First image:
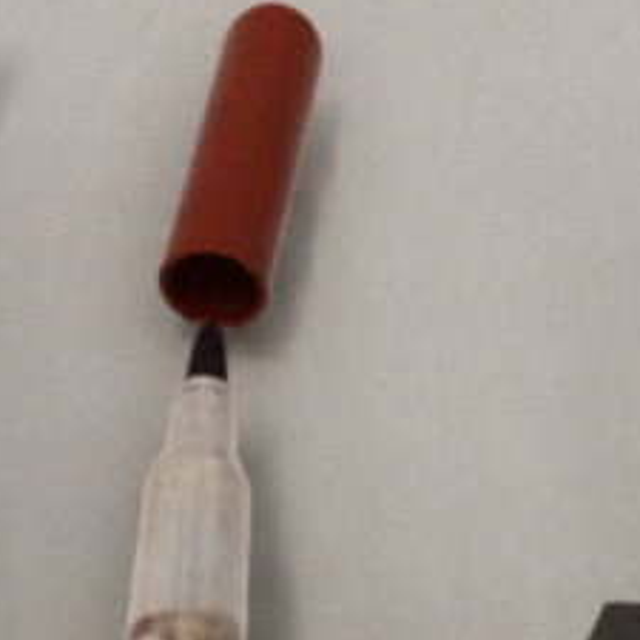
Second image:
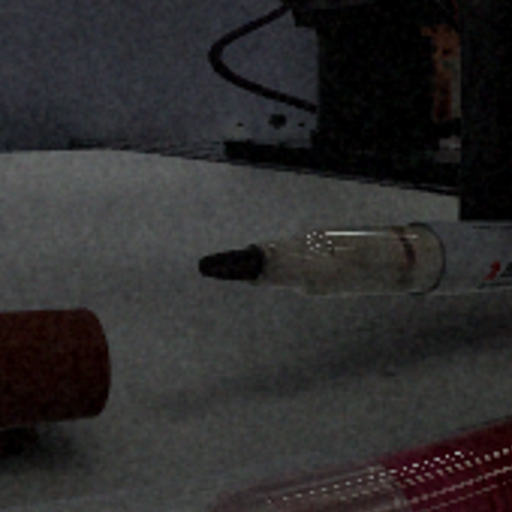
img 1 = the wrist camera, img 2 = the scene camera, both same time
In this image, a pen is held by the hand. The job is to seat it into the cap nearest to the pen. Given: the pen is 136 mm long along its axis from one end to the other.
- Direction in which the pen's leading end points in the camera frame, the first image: [0.09, -0.63, 0.77]
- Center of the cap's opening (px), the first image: (212, 290)
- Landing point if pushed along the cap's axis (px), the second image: (88, 273)
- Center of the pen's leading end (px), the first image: (211, 324)
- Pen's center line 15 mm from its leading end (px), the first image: (198, 474)
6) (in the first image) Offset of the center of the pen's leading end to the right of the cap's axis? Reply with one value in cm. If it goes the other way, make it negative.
0.06
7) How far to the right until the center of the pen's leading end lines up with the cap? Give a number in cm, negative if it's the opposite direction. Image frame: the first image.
-0.06
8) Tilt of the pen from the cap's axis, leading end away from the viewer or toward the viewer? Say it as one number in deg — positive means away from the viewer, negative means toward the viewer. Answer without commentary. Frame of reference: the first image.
-2
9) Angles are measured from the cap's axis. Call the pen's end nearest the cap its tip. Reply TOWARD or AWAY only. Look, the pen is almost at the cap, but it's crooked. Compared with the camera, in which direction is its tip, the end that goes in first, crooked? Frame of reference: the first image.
TOWARD
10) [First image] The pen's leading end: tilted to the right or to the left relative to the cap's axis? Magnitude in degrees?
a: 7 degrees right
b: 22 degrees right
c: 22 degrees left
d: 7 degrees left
d
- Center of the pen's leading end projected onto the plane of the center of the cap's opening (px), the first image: (235, 227)
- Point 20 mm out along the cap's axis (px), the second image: (261, 344)
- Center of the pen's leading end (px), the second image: (199, 266)
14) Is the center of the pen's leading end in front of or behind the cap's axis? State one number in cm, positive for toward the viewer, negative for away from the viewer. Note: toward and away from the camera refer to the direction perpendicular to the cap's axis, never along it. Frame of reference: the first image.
0.89
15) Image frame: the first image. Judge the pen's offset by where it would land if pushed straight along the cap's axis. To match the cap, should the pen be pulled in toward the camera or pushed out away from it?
Pushed out
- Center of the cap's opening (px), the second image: (90, 362)
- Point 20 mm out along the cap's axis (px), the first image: (170, 455)
